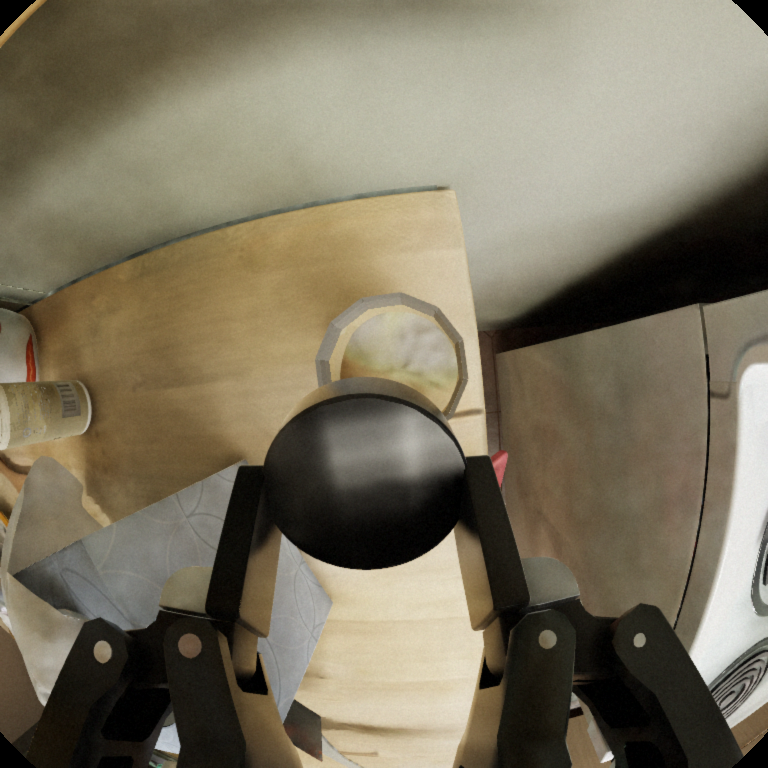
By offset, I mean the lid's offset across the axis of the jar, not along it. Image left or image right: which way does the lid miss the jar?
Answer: Image left

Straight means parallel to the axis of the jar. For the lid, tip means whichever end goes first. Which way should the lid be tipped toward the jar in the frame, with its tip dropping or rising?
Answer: dropping

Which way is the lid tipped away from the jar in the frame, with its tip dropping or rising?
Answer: rising

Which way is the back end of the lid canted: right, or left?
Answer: It's canted right.

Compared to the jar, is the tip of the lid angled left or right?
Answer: Left.

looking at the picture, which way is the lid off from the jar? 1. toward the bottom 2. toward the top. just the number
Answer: 1

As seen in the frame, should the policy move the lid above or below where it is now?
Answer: Above
